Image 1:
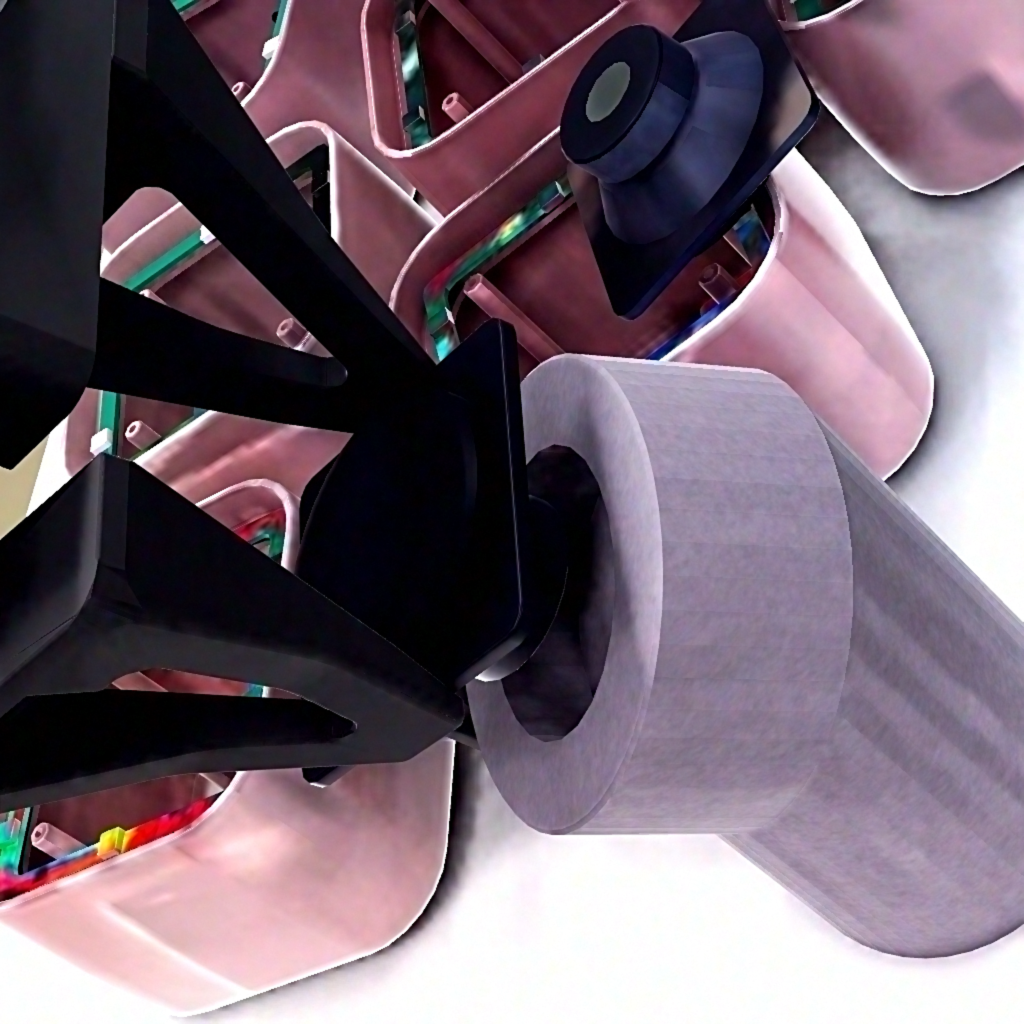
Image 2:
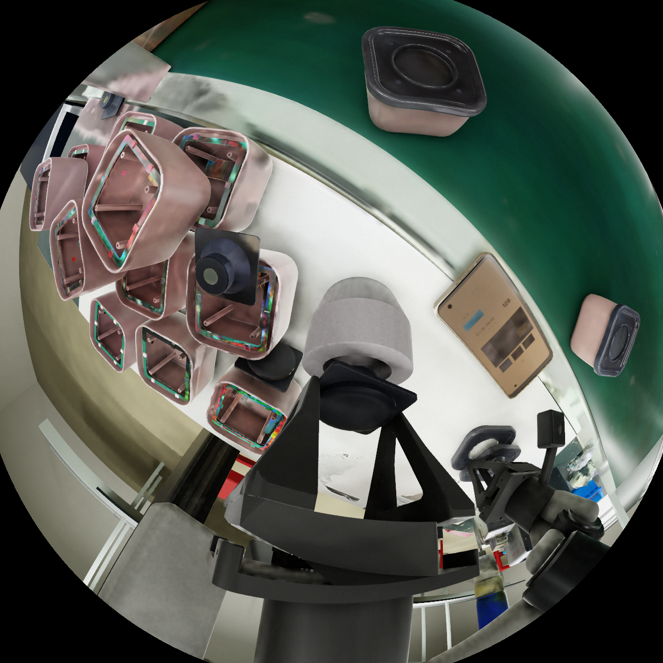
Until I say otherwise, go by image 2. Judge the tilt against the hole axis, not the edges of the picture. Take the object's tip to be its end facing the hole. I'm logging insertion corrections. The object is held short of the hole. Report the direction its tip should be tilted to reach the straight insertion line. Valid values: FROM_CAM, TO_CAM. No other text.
TO_CAM
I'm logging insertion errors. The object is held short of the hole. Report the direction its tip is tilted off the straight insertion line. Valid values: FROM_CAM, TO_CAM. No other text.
FROM_CAM
